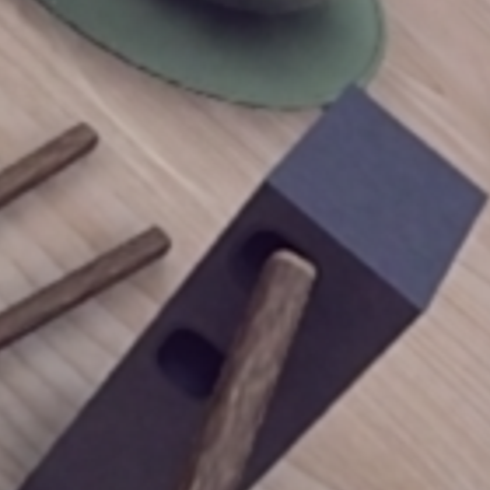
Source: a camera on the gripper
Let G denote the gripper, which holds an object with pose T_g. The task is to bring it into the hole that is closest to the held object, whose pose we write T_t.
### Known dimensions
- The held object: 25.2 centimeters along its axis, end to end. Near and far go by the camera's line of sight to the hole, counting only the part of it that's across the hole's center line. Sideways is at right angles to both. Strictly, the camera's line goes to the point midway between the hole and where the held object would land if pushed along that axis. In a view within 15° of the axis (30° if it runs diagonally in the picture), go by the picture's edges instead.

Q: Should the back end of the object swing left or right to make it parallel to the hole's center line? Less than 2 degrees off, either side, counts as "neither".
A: Left
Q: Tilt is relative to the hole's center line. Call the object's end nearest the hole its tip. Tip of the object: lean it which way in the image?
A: Right
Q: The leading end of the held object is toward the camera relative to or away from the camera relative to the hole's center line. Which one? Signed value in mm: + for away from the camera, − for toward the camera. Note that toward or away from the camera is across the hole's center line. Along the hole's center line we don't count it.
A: -7
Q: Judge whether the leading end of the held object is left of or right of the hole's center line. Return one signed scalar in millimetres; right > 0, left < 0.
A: 2
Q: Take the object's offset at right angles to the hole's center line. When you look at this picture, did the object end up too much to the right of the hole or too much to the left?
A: right
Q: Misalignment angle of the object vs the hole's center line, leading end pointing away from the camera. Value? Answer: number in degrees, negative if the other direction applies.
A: -7
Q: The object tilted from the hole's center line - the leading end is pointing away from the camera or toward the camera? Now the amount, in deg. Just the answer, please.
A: Toward, 7 degrees
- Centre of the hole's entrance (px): [272, 268]
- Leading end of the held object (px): [290, 269]
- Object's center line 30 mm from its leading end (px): [227, 426]
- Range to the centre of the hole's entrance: 20.4 cm
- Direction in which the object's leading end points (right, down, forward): [0.24, -0.57, 0.79]
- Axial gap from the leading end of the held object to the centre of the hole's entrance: 6 mm
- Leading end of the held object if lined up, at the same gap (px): [257, 287]
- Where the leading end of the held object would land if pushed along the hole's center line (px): [304, 250]
